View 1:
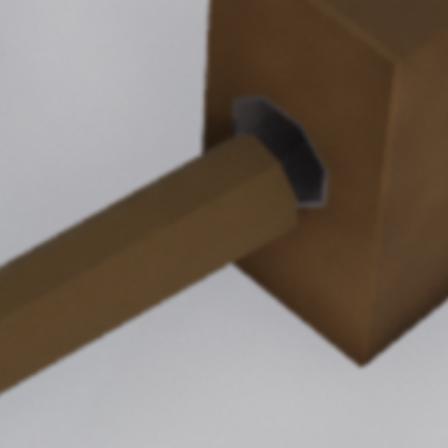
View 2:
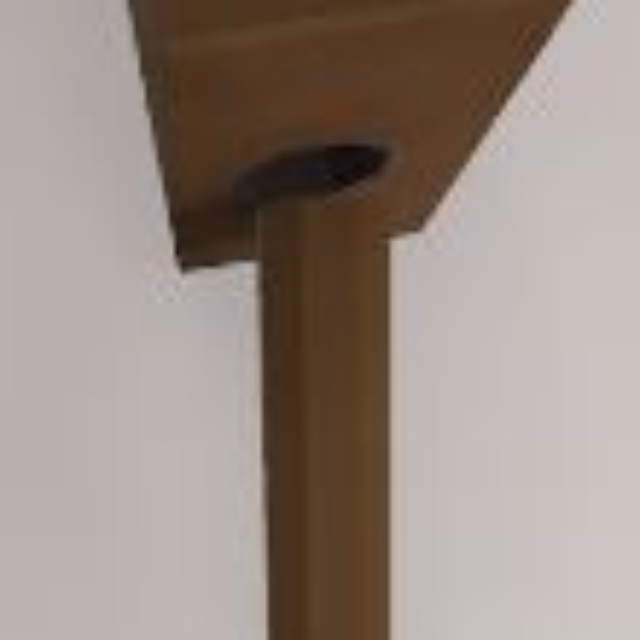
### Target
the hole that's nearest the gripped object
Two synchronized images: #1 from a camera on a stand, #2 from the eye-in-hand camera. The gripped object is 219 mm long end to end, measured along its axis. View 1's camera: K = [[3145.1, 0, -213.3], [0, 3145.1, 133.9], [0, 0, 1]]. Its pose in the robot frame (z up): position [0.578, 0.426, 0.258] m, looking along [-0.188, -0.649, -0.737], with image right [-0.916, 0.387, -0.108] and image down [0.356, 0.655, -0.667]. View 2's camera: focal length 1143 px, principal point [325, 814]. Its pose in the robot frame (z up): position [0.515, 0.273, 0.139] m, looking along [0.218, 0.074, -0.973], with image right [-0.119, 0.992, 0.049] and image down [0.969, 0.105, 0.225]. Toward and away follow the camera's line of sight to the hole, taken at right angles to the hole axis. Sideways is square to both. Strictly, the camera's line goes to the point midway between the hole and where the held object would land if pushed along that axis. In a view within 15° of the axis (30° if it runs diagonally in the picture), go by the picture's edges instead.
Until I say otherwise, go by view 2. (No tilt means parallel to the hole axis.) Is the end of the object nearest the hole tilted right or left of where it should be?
right
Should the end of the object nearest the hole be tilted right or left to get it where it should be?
left
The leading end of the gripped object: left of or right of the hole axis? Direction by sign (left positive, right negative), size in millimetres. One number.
-0.3
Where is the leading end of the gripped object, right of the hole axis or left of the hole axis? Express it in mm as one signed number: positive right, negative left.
+0.3
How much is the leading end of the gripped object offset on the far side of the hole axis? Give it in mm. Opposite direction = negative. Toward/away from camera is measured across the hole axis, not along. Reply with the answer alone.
+1.7
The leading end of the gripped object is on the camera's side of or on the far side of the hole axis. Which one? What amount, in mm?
far side, 1.7 mm
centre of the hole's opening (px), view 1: [279, 152]
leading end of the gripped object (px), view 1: [266, 180]
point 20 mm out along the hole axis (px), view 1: [105, 283]
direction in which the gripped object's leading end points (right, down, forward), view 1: [0.85, -0.45, 0.26]
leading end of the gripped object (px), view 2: [322, 214]
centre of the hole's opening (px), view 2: [311, 174]
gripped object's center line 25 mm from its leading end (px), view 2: [327, 603]
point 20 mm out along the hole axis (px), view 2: [364, 496]
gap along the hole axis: 2.0 mm
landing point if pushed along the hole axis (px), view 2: [317, 181]
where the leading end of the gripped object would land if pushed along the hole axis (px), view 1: [282, 167]
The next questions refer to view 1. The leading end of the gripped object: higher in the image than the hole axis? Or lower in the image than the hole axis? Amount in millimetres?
lower, 1.2 mm
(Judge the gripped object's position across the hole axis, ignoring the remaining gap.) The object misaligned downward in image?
Yes
